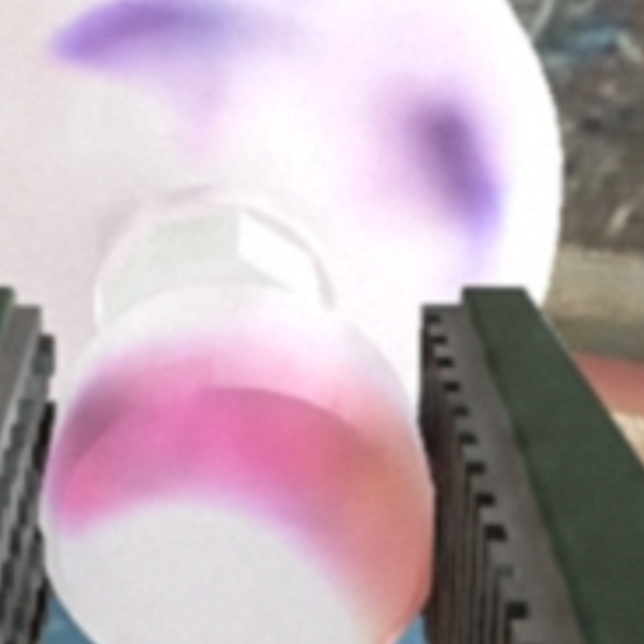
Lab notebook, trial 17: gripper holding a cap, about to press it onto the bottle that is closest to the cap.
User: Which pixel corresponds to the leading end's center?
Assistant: [236, 448]

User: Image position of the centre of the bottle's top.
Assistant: [213, 364]

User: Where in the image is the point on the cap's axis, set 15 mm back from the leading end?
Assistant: [237, 543]

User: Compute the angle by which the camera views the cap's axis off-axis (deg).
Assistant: 25 degrees

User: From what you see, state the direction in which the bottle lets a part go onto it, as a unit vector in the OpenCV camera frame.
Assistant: [0.04, -0.36, 0.93]

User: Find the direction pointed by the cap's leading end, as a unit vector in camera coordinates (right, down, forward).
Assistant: [0.03, -0.33, 0.94]

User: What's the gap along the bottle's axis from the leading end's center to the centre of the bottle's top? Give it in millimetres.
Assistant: 34.1 mm

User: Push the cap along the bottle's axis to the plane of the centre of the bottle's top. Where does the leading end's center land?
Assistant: [240, 277]

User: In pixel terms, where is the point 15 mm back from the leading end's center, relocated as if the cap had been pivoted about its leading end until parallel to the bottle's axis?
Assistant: [234, 550]

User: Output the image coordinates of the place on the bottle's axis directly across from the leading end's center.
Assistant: [203, 550]

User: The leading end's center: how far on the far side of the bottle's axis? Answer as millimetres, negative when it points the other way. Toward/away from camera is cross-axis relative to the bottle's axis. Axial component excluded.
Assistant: -9.0

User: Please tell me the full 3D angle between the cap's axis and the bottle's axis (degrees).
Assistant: 2 degrees
